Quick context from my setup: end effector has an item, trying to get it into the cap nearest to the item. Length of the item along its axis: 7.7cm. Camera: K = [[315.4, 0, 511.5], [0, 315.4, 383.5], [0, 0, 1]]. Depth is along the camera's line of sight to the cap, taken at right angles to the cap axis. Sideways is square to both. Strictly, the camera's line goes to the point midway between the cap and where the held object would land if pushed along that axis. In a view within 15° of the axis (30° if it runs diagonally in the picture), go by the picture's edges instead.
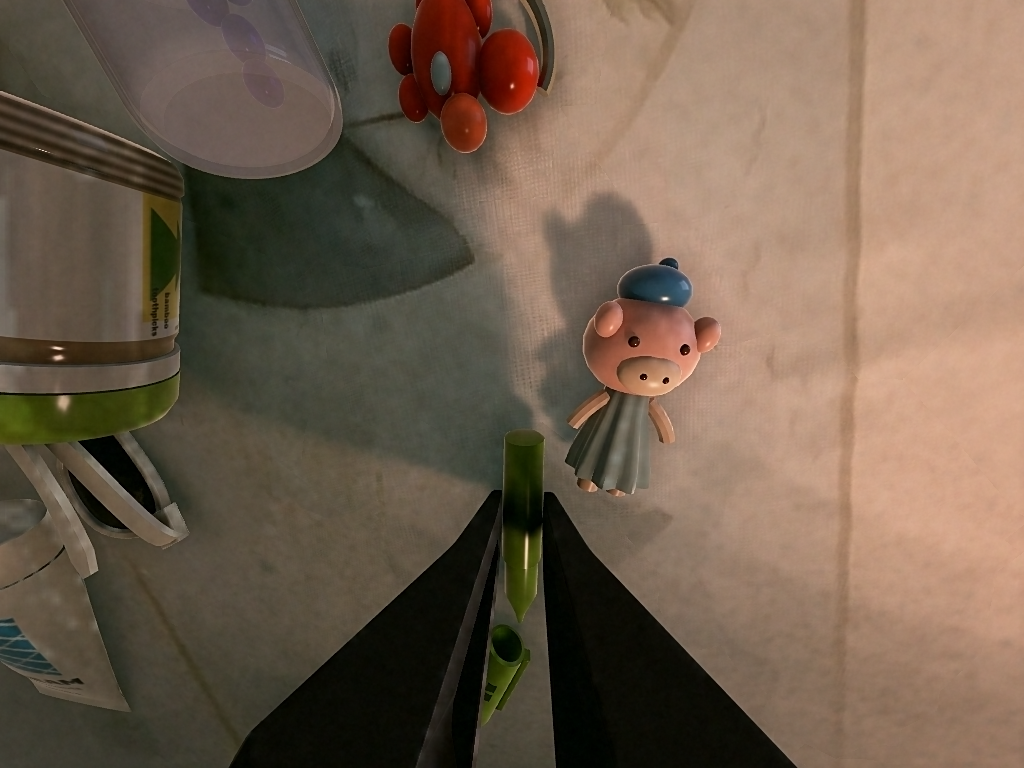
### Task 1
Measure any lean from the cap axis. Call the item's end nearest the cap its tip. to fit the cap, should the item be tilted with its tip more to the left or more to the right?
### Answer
left
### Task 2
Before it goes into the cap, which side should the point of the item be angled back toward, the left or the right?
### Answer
It should be angled back toward the left.
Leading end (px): [519, 621]
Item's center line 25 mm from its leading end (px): [521, 567]
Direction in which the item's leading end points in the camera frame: [-0.01, 0.97, 0.24]
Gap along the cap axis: 12.5 mm
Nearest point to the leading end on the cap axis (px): [519, 621]
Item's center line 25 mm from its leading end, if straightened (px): [546, 572]
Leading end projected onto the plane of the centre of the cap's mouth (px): [507, 644]
